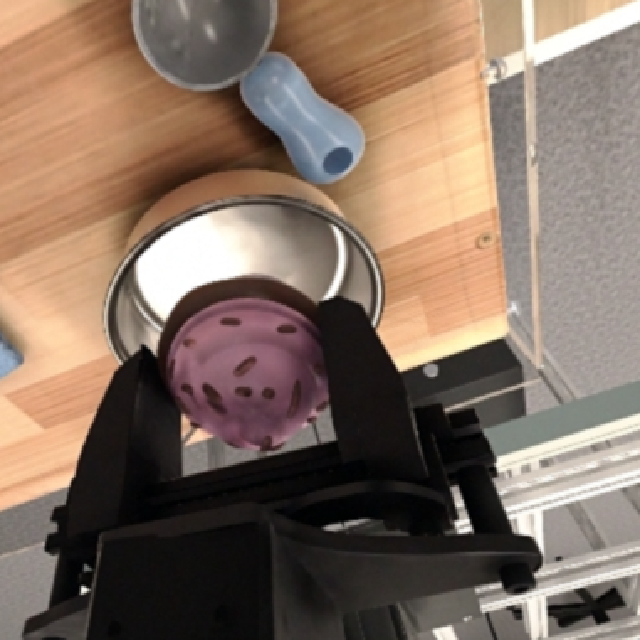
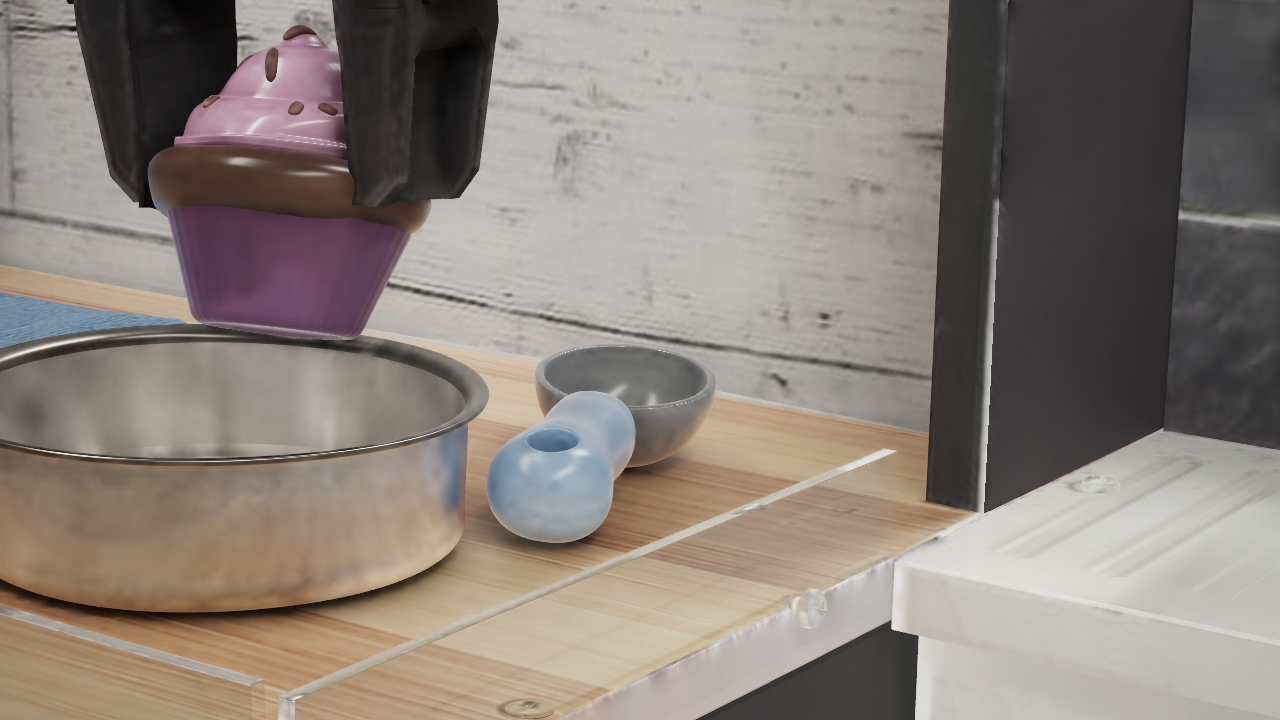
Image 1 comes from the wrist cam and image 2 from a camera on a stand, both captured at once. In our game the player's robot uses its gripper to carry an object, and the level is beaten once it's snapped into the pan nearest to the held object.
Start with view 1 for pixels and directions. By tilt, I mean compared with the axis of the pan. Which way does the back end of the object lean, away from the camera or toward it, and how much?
Toward the camera, 15 degrees.

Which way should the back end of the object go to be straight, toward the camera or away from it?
Away from the camera, by 15°.

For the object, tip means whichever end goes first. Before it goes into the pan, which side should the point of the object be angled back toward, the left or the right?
It should be angled back toward the left.

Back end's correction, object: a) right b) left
a

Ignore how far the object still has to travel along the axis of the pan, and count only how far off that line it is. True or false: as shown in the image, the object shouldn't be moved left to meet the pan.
False

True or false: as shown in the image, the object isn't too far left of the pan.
True

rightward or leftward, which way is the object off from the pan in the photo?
rightward

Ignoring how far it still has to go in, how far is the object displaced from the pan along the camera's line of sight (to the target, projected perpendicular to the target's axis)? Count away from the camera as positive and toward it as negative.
-11.6 mm

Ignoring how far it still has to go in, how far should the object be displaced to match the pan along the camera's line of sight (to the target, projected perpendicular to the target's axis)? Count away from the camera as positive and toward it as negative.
+11.6 mm
